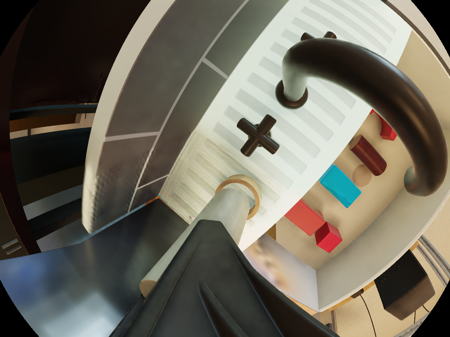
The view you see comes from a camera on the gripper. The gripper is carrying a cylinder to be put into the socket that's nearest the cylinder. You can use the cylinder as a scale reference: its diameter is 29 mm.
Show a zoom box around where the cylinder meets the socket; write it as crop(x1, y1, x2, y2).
crop(200, 160, 300, 260)
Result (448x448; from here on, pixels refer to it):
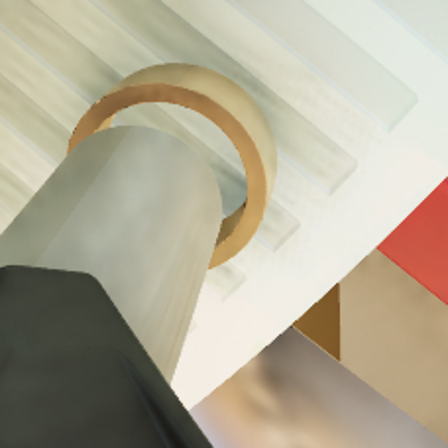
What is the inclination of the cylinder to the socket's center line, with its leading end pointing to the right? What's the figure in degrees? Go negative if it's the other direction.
-3.8
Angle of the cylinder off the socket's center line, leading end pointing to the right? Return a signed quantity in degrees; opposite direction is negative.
-3.8
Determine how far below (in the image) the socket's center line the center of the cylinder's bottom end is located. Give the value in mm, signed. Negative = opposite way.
-3.8
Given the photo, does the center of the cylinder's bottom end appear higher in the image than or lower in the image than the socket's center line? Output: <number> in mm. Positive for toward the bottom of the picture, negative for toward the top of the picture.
-3.8
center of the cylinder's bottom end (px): [137, 204]
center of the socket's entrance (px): [162, 184]
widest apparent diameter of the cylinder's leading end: 170 px
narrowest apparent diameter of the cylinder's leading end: 147 px
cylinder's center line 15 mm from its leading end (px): [114, 246]
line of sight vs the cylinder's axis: 29.6°
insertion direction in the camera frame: [0.33, -0.22, 0.92]
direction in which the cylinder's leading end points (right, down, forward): [0.26, -0.24, 0.93]
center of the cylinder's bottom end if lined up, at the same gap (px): [135, 223]
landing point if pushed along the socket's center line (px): [164, 166]
